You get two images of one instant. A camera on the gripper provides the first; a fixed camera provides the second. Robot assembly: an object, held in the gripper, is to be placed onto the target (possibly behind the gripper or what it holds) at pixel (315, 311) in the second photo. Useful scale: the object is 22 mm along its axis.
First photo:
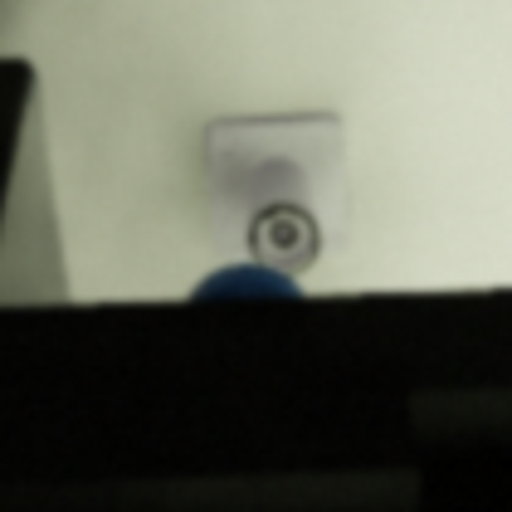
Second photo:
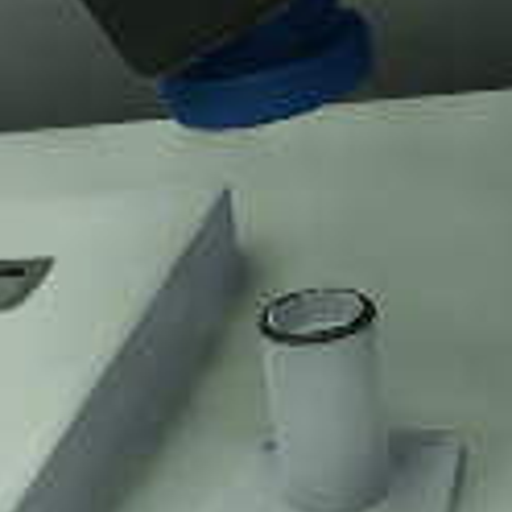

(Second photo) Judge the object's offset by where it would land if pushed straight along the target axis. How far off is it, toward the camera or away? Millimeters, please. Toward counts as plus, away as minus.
-5.4 mm
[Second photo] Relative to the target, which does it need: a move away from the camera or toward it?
toward
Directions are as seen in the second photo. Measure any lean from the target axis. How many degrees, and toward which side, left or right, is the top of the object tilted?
4.3 degrees, left
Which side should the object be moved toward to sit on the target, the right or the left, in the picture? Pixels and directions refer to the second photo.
right
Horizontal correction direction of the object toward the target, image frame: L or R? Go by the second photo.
R
